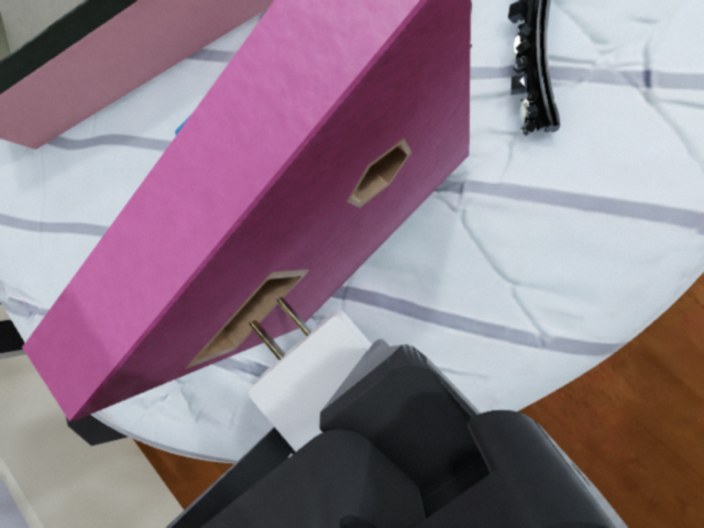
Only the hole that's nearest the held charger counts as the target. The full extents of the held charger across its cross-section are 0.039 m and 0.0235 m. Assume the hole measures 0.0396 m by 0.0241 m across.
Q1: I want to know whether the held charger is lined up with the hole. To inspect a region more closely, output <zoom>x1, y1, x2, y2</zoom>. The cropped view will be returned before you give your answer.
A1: <zoom>130, 150, 390, 410</zoom>
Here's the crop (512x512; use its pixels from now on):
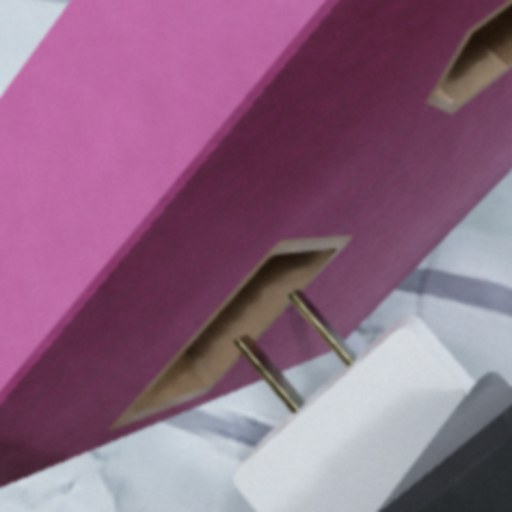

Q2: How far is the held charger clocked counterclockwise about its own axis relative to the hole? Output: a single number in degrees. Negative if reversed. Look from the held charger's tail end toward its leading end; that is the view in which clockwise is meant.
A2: -15

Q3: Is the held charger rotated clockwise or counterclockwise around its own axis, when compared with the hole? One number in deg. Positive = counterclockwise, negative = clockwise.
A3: -15

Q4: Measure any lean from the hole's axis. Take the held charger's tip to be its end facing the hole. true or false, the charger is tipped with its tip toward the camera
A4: true

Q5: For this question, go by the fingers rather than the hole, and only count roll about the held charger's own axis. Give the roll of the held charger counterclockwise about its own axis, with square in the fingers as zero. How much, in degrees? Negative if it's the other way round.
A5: -10
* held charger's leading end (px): (266, 314)
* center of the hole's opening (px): (238, 327)
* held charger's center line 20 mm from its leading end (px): (338, 399)
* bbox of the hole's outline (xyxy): [125, 247, 338, 416]
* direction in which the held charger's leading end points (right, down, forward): [-0.66, -0.75, 0.03]
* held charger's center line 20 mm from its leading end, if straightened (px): (337, 399)
